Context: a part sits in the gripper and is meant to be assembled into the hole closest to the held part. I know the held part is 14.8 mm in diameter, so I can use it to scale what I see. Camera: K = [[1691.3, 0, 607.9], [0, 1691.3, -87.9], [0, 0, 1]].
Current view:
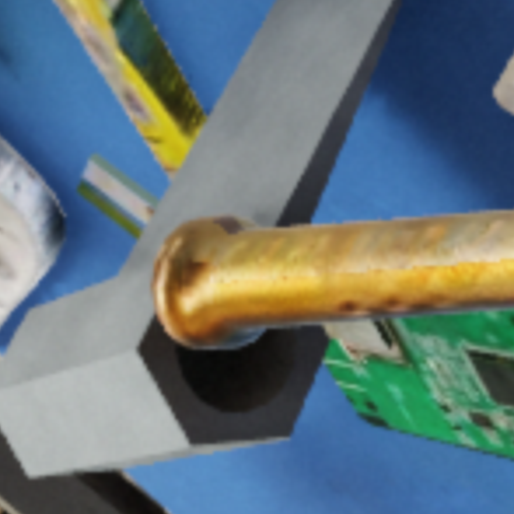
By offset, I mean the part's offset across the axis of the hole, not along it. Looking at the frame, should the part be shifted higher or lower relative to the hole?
Lower
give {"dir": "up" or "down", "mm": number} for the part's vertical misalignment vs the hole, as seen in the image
{"dir": "up", "mm": 8.3}
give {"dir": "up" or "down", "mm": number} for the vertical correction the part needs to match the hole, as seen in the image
{"dir": "down", "mm": 8.3}
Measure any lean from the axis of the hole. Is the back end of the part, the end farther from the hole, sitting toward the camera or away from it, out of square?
Away from it
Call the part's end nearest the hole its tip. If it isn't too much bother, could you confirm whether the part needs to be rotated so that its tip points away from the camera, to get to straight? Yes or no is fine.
Yes
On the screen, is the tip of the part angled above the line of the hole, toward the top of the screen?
Yes
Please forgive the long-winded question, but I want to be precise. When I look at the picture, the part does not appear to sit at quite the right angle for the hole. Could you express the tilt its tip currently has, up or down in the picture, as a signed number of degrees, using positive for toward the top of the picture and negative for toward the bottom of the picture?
+9°
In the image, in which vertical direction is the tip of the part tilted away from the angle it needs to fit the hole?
Up
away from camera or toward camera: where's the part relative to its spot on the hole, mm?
toward camera, 5.1 mm
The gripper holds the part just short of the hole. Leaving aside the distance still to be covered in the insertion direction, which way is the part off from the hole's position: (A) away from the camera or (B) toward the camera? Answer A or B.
B
